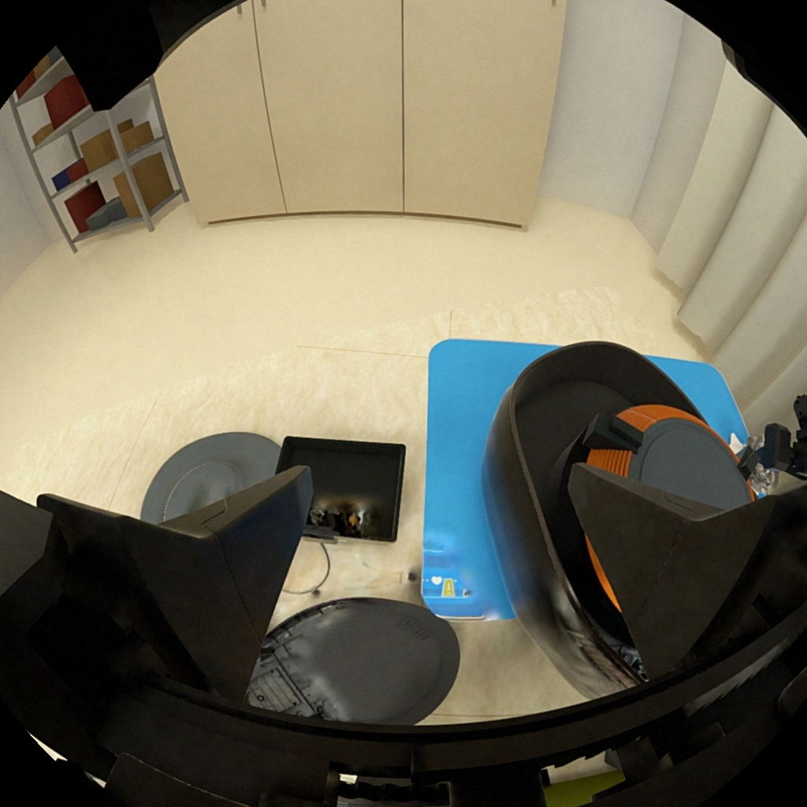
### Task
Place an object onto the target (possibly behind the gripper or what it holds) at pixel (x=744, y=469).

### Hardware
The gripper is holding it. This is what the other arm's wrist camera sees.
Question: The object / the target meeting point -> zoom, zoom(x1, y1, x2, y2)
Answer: zoom(690, 430, 800, 540)
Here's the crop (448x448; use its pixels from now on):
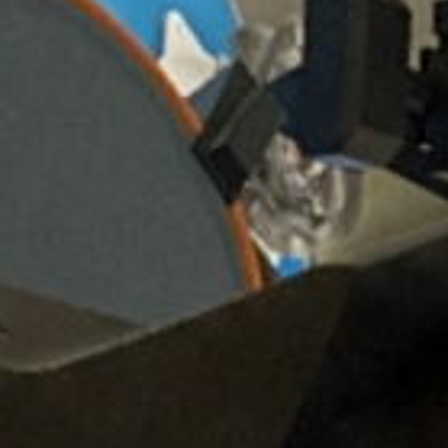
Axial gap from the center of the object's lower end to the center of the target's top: 27.8 mm

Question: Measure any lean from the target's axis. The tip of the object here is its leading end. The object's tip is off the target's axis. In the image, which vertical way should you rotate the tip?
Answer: Down

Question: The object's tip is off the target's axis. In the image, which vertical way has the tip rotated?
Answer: Up

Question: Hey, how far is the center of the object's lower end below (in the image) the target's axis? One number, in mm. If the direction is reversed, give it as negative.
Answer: +6.2

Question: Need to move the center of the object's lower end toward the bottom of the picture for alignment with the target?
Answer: No
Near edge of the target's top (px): (165, 198)
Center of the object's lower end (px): (277, 140)
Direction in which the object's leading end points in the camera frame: [0.03, 0.45, 0.89]
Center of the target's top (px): (222, 161)

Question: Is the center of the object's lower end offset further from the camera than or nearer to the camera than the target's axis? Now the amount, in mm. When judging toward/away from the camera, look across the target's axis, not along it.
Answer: Can't tell exactly from this view: somewhere between 0.0 mm and 12.0 mm further. I'd look again from closer, or from another side.

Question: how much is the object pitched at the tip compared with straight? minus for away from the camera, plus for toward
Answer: -3°
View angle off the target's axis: 58°
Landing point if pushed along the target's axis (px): (234, 169)
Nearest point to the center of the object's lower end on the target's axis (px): (265, 131)
